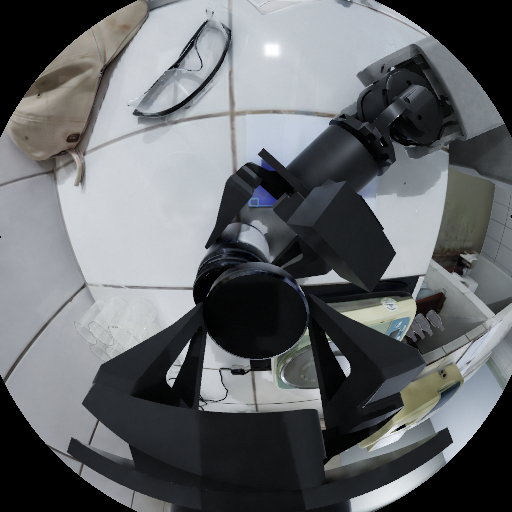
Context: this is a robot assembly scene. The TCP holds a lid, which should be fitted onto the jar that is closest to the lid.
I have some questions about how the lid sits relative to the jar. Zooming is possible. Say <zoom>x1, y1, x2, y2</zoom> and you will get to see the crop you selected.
<zoom>170, 210, 370, 410</zoom>
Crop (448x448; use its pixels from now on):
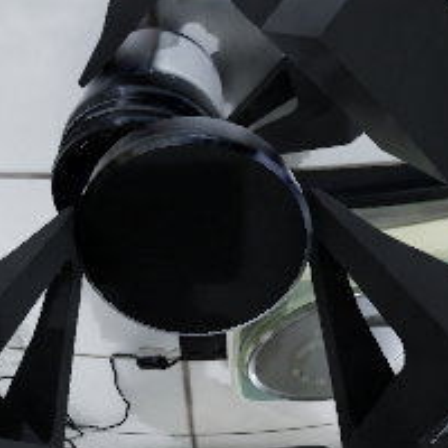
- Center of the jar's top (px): (136, 204)
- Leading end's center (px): (192, 220)
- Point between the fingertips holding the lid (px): (192, 217)
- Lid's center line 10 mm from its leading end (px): (193, 238)
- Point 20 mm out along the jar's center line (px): (129, 248)
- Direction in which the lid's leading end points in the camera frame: [0.00, -0.24, 0.97]
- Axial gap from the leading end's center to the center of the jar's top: 10.8 mm
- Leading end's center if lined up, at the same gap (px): (132, 226)
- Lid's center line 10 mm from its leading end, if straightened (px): (192, 244)
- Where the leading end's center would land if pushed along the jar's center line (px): (193, 198)
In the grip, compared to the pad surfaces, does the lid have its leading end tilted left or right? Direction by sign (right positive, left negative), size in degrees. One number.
0
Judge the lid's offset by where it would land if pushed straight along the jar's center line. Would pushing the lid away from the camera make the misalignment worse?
No
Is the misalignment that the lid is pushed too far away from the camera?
No
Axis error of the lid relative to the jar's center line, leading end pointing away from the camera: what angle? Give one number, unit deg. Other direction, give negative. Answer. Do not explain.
12
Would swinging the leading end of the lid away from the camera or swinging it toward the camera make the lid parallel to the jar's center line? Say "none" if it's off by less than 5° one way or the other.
Toward
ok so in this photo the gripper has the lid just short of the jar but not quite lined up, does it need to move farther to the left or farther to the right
farther to the left
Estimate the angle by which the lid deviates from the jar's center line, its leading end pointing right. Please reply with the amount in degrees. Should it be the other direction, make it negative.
1
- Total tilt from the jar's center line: 12°
